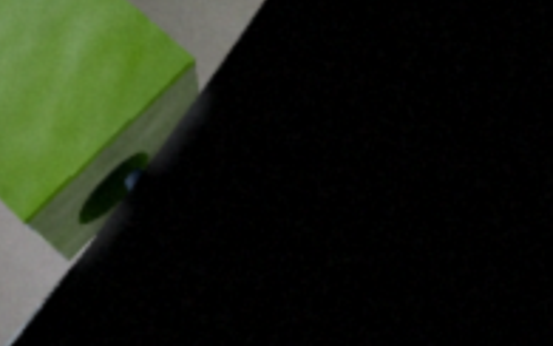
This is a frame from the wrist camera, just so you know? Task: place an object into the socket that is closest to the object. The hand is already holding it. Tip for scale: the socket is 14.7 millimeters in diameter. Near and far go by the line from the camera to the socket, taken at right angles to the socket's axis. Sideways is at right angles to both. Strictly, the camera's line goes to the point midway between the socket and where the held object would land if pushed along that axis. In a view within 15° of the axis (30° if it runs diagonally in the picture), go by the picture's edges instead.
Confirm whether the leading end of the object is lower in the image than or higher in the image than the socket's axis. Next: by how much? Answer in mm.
3.2 mm higher
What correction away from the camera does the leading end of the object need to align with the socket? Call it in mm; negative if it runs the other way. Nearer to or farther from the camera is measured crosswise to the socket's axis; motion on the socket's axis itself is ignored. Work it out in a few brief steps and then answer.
Leading end at [132, 175], socket at [114, 188]
Gap along the axis ≈ 3.0 mm
Pushed straight in, it lands at [118, 162]
Its miss has a component of 14.9 px nearer to the camera
Scale that way ≈ 1.95 px/mm
Offset = 14.9 / 1.95 = 7.6 mm
Final answer: +7.6
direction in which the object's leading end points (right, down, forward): [-0.76, -0.61, 0.23]
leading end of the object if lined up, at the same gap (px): [128, 200]
